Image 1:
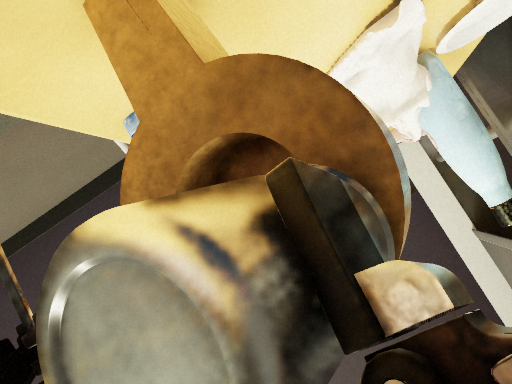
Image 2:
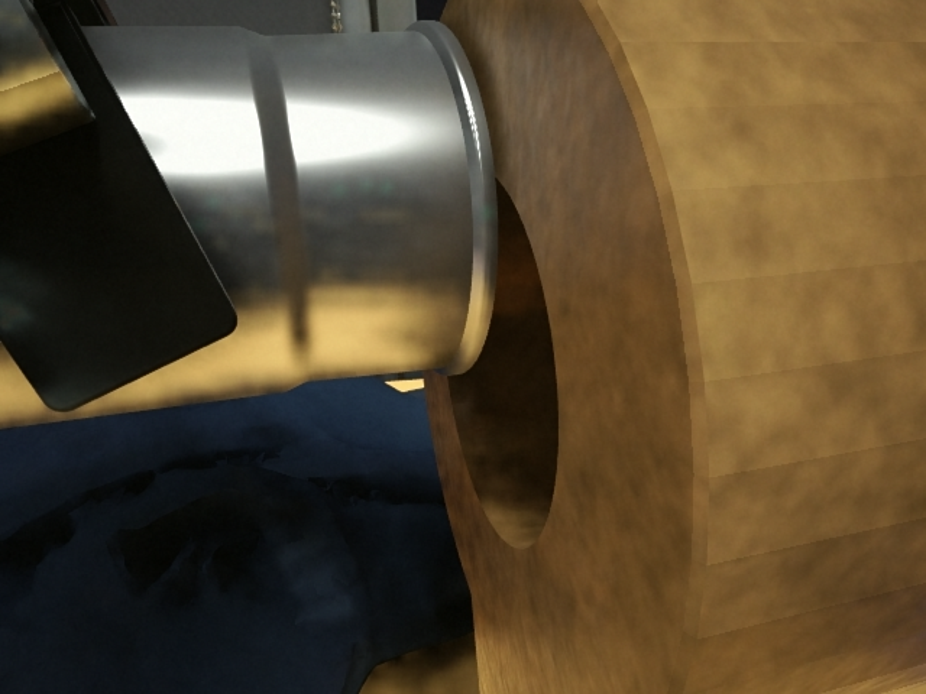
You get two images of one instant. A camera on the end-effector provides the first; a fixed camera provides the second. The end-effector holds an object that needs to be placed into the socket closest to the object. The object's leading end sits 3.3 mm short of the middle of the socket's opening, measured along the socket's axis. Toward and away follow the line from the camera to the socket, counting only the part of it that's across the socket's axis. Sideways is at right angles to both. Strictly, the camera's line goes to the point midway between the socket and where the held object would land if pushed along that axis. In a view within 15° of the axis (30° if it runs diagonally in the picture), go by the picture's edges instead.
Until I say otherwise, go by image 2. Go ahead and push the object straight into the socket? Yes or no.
No. Swing the object's back end 4° farther from the camera, pivoting on its leading end. Move the object 25.5 mm down in the image and 12.4 mm closer to the camera. Then slide it straight in.

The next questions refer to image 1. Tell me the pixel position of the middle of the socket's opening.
(240, 212)

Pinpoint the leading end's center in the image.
(306, 248)

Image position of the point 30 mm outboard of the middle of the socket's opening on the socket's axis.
(198, 224)

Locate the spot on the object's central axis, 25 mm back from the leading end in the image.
(276, 268)

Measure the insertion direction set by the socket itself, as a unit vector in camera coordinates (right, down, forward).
[0.39, -0.08, 0.92]

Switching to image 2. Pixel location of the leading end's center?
(433, 207)

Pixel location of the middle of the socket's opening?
(485, 359)

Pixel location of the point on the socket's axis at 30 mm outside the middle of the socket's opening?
(290, 383)

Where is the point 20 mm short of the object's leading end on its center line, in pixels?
(315, 216)

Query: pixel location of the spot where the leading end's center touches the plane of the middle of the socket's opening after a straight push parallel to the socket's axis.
(451, 206)

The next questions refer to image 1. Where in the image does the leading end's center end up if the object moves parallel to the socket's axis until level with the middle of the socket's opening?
(309, 246)
